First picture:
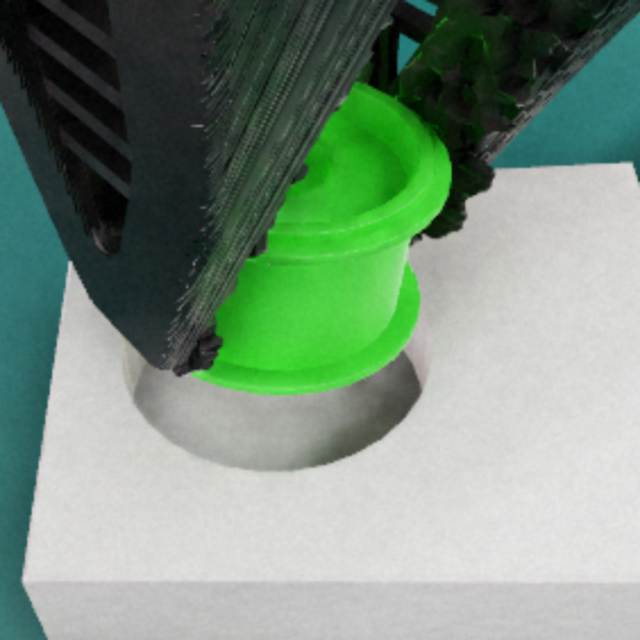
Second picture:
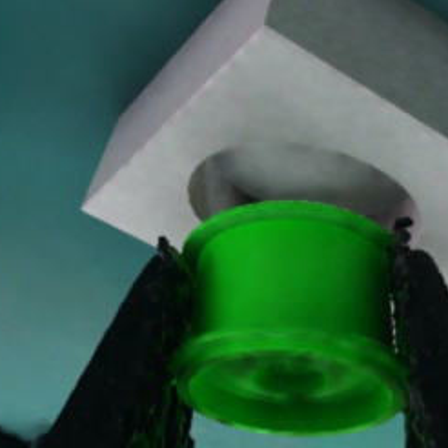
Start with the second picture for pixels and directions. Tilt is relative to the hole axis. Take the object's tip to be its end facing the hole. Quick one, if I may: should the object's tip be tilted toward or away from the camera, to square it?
Toward
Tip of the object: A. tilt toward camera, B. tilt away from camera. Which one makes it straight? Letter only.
A
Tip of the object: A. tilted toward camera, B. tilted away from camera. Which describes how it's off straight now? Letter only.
B
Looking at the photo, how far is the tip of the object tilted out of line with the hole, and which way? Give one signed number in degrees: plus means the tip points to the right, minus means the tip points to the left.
-8°
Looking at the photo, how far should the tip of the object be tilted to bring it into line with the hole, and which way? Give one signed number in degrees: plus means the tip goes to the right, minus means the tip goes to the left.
8°
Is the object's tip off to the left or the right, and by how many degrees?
The left, 8°
